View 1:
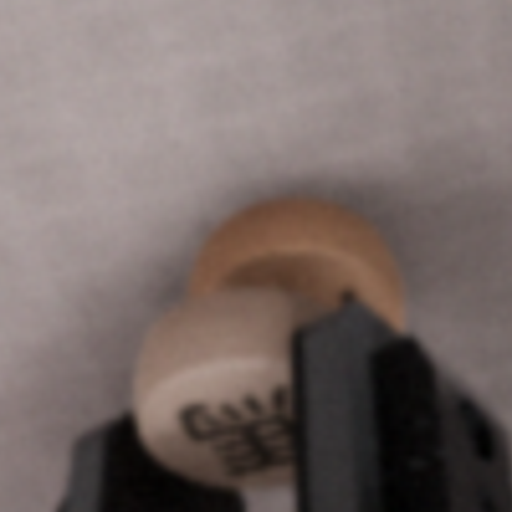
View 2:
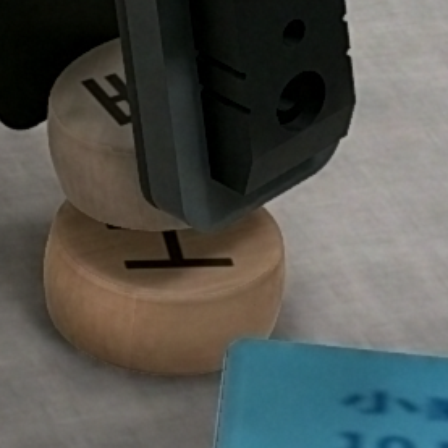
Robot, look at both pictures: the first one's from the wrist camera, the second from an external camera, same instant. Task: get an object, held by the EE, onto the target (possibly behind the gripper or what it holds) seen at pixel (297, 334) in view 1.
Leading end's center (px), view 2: (174, 169)
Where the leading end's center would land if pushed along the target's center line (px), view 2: (171, 202)
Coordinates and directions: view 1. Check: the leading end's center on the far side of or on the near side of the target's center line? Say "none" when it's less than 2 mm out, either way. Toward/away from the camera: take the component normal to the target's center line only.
none
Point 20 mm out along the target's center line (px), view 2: (184, 67)
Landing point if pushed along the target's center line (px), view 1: (252, 330)
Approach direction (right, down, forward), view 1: [-0.07, -0.66, 0.75]
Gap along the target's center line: 4.2 mm
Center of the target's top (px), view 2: (168, 229)
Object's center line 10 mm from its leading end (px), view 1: (252, 428)
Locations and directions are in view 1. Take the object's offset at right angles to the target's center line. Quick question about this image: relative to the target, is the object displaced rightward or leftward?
It's displaced leftward.
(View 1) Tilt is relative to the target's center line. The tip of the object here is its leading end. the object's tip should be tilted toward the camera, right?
no
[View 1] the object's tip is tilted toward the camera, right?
yes
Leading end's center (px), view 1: (252, 354)
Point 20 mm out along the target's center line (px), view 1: (303, 459)
